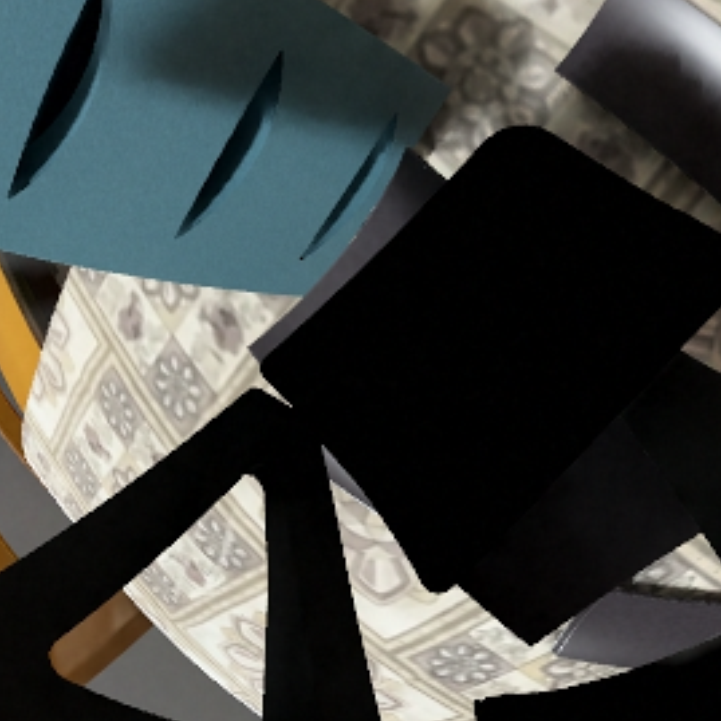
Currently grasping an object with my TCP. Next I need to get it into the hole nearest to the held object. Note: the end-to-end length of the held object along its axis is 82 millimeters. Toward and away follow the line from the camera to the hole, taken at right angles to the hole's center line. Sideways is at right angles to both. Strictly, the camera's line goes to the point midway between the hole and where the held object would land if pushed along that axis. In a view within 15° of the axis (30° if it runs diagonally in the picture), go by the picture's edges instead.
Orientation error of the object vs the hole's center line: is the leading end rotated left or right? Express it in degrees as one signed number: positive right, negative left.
-2.8
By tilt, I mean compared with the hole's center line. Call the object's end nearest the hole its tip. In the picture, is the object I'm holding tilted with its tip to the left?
Yes
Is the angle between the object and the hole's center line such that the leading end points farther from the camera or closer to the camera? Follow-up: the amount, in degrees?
closer, 14.8°
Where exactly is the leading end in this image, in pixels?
(328, 259)
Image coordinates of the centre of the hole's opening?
(238, 156)
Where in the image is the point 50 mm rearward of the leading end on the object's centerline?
(530, 469)
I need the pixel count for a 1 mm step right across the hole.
4.3
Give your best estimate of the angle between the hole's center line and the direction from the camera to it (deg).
38.8°
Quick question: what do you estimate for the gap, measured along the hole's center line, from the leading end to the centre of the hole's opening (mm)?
38.7 mm
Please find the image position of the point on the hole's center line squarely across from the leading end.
(320, 267)
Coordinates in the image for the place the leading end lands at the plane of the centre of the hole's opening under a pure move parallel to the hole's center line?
(245, 149)
